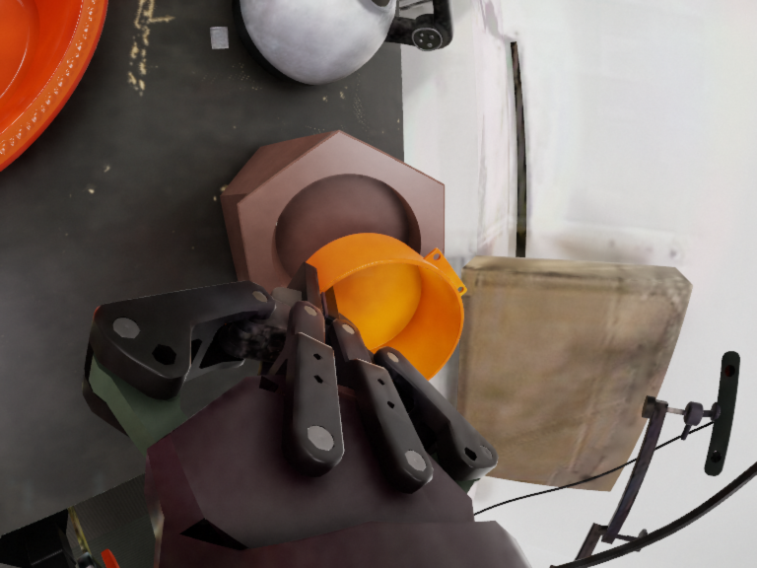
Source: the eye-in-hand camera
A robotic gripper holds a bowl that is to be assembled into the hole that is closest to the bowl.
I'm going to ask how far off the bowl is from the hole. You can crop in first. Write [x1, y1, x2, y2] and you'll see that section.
[180, 60, 530, 410]
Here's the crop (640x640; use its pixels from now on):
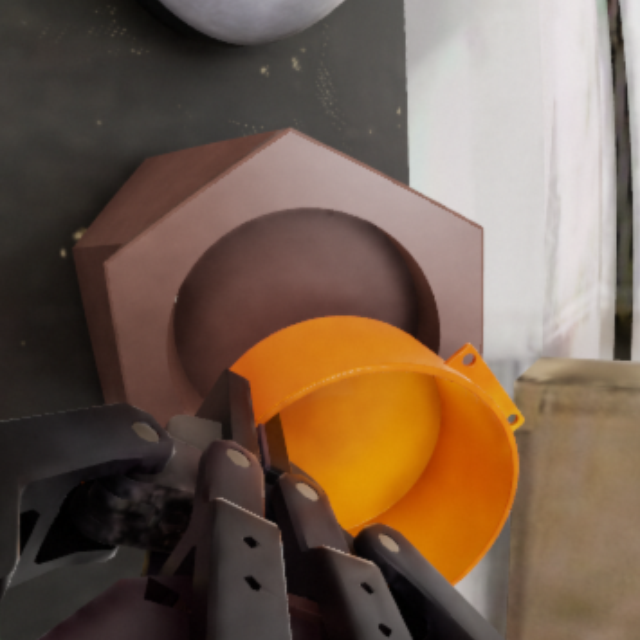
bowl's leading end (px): (326, 434)
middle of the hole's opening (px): (305, 347)
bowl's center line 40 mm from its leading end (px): (367, 511)
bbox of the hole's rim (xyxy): [167, 208, 440, 470]
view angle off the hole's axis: 19°
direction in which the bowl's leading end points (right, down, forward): [-0.31, -0.46, 0.83]
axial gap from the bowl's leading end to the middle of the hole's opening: 13.6 mm
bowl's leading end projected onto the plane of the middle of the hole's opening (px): (320, 416)
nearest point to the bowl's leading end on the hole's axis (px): (310, 361)
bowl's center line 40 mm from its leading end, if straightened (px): (347, 502)
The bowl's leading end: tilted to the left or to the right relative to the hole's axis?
left
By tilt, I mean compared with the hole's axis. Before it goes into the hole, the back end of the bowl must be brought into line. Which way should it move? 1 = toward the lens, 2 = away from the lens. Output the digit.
1
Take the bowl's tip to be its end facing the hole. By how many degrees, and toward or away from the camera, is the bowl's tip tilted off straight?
7 degrees, toward the camera.
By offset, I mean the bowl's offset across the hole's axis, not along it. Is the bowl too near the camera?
No
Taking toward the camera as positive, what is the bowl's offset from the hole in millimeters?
-24.0 mm
